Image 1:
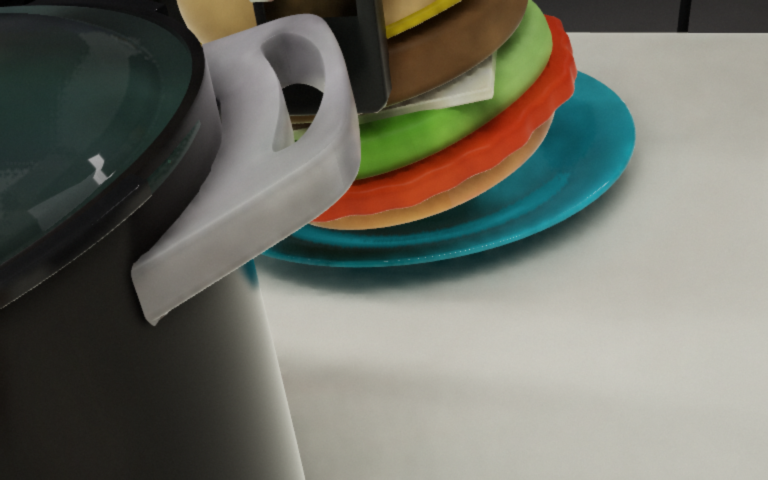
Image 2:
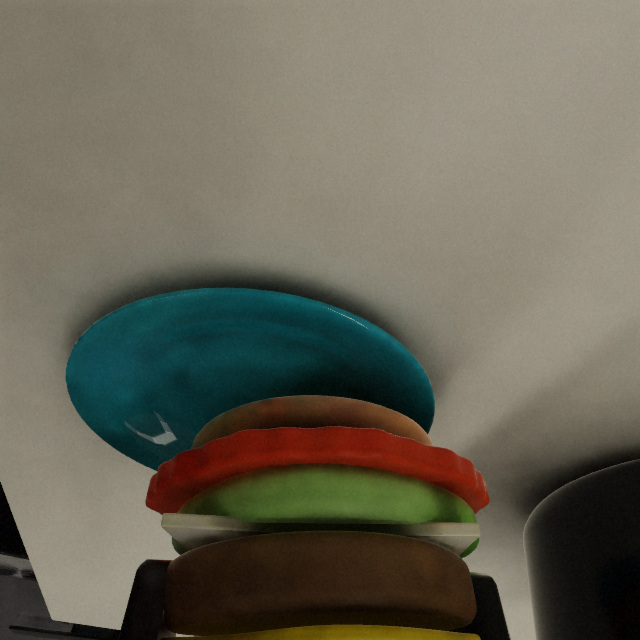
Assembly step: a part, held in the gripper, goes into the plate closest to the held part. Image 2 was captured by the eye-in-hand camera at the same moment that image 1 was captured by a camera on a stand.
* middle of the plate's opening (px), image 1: [415, 151]
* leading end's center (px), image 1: [414, 151]
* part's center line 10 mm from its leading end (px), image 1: [400, 112]
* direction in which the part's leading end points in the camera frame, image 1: [0.30, 0.80, 0.53]
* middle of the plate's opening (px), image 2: [257, 417]
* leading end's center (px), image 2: [312, 444]
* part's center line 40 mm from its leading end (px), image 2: [311, 626]
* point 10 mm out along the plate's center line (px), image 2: [250, 450]
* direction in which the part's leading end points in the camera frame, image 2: [-0.01, -0.80, 0.59]
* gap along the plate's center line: 8.0 mm
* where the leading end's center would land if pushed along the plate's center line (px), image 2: [315, 417]
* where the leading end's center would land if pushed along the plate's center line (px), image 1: [420, 184]

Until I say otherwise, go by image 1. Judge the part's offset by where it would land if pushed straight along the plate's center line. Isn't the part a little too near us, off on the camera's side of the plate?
Yes

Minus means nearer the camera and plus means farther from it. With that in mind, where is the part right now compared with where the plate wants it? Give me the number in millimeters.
-16.4 mm

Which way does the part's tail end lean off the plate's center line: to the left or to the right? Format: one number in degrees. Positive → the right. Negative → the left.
-7

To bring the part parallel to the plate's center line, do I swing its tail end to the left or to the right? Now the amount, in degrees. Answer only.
right, 7°

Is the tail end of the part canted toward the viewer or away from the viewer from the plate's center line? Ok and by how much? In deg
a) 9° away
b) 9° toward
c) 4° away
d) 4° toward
d

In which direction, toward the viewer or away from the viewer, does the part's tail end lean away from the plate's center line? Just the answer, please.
toward

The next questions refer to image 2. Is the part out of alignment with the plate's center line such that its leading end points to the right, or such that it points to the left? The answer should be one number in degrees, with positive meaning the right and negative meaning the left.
-5

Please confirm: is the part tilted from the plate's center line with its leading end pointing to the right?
no
